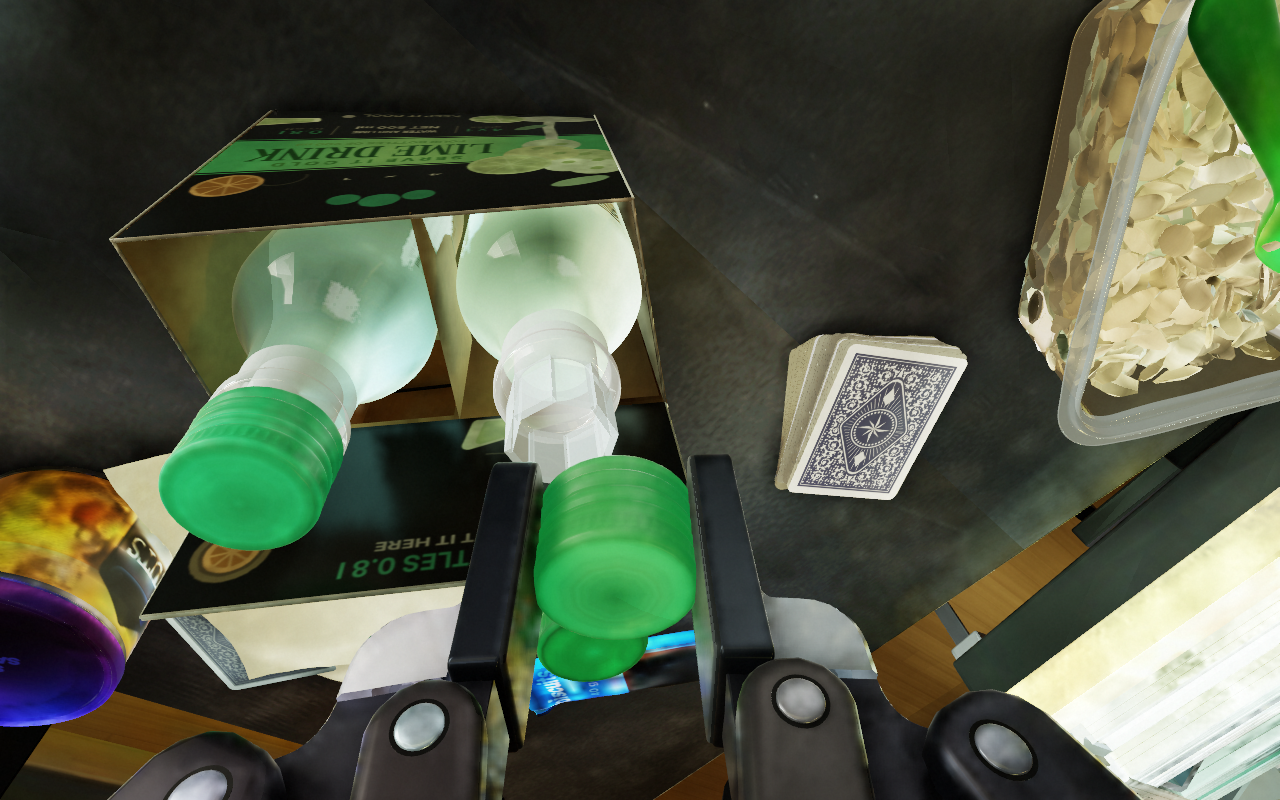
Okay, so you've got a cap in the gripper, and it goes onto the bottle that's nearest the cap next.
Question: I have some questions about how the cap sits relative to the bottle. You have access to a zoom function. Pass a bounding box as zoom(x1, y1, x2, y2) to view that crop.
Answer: zoom(410, 310, 790, 690)
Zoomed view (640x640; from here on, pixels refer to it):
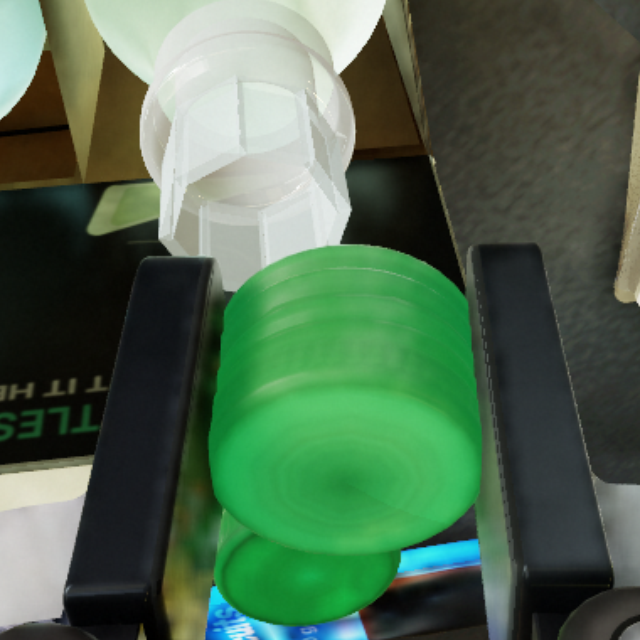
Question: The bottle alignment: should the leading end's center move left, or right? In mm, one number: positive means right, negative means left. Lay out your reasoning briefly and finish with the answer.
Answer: Leading end at (348, 329), bottle at (254, 224)
Gap along the axis ≈ 11.9 mm
Pushed straight on, it lands at (336, 255)
Its miss has a component of 77.9 px right
Scale that way ≈ 9.4 px/mm
Offset = 77.9 / 9.4 = 8.3 mm
Answer: -8.3
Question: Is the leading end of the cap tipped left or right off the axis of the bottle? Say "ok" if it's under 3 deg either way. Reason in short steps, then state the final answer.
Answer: Leading end at (348, 329)
10 mm back along its center line: (348, 407)
If it were straight, that would be at (360, 403)
The difference has a component of 12.9 px left
At about 10.84 px/mm, that's 12.9 / 10.84 = 1.2 mm
Its rear end leans asin(1.2 / 10) = 7° that way, so its leading end points right
Answer: Right
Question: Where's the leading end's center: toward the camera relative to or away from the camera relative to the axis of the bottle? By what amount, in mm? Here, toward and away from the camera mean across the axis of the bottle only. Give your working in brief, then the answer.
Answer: Leading end at (348, 329), bottle at (254, 224)
Gap along the axis ≈ 11.9 mm
Pushed straight on, it lands at (336, 255)
Its miss has a component of 40.8 px away from the camera
Scale that way ≈ 7.39 px/mm
Offset = 40.8 / 7.39 = 5.5 mm
Answer: Away, 5.5 mm
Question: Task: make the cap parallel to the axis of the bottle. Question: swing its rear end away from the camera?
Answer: No
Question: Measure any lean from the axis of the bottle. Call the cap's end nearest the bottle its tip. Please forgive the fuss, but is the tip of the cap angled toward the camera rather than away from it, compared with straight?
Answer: Yes
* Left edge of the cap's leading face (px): (223, 335)
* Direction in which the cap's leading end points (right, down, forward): [-0.02, -0.59, 0.81]
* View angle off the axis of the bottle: 37 deg
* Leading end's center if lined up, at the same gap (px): (259, 298)
